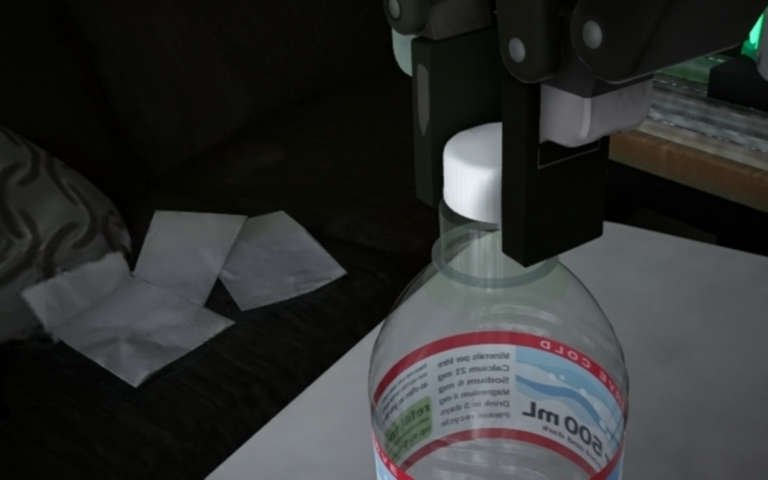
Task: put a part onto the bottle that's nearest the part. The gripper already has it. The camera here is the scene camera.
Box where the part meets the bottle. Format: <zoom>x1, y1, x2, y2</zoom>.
<zoom>380, 70, 690, 380</zoom>
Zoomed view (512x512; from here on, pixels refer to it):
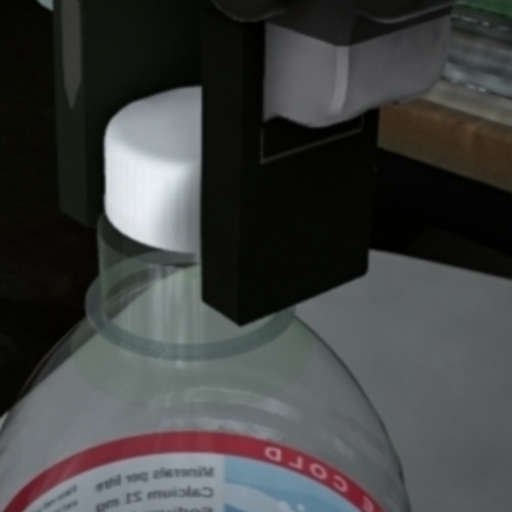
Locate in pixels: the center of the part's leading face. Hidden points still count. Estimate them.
(209,202)
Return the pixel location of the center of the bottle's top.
(189,295)
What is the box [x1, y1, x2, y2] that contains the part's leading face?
[105, 157, 316, 253]
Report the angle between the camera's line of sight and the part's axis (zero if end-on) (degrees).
62.6
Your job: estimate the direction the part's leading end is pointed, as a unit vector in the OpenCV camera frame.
[0.07, 0.86, 0.50]
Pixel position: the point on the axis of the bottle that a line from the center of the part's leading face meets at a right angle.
(188,209)
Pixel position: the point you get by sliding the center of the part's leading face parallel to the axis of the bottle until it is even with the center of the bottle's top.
(210,287)
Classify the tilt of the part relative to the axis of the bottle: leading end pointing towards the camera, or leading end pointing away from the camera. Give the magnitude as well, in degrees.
0.6 degrees away
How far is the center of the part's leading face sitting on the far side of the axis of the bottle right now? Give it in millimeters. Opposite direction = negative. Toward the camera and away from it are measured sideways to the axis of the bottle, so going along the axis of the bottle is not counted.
2.0
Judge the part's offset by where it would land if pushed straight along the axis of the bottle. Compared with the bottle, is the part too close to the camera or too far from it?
Too far
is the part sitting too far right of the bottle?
yes
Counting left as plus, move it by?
2.7 mm
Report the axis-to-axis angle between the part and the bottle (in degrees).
0.8
